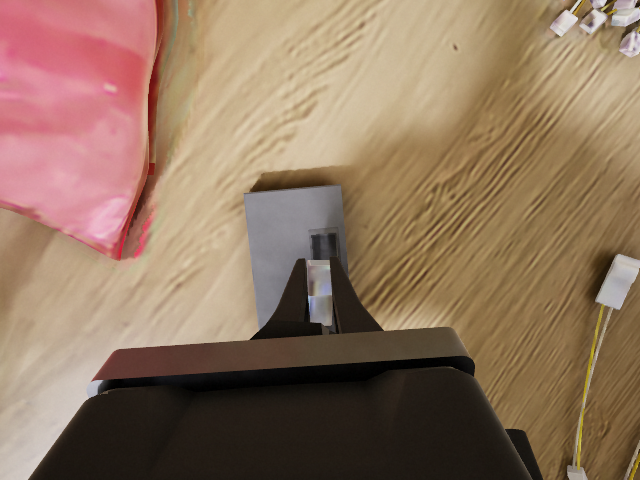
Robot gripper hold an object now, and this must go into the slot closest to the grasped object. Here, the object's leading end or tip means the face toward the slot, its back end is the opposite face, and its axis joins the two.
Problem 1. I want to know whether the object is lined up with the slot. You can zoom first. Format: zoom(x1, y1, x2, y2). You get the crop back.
zoom(240, 210, 430, 400)
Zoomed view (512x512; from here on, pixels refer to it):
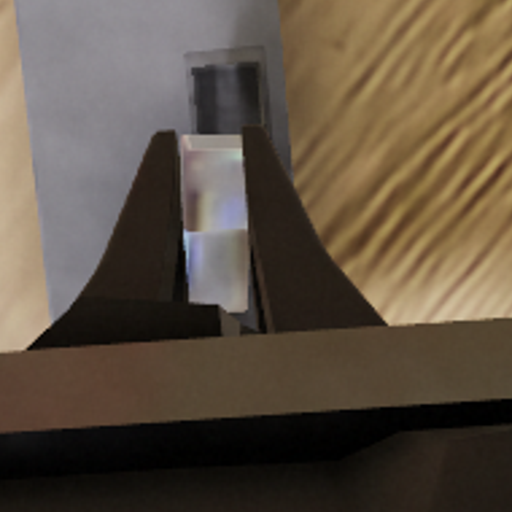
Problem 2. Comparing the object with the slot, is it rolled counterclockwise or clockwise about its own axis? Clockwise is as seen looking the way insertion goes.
clockwise
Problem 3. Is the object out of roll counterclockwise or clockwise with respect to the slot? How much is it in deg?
clockwise, 6°
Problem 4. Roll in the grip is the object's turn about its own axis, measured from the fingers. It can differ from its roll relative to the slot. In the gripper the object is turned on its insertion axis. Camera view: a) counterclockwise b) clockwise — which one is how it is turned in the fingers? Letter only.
b
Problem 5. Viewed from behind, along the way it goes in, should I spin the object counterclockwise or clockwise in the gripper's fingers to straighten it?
counterclockwise
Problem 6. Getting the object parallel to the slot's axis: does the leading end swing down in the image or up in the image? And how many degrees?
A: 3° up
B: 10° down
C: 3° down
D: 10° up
B
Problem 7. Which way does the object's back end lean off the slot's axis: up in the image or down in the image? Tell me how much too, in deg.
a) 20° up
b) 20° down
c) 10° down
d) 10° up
c
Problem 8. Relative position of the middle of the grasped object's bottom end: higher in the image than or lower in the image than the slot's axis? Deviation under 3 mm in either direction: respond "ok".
lower
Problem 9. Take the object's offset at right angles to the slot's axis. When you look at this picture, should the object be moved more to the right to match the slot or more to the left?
right
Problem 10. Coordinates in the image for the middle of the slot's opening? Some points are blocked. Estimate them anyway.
(233, 144)
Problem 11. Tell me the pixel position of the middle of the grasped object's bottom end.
(211, 214)
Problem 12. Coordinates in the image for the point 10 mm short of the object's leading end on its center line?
(219, 242)
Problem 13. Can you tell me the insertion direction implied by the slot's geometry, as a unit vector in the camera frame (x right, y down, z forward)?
[-0.07, -0.10, 0.99]
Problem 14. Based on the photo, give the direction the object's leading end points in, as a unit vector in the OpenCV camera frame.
[-0.12, -0.27, 0.96]
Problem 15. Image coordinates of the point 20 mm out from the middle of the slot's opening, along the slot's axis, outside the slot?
(244, 166)
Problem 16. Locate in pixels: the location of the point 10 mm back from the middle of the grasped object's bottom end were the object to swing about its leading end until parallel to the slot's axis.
(216, 230)
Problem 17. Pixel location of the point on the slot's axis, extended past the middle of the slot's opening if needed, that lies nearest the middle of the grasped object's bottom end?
(242, 162)
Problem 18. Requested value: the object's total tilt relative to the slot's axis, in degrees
10°
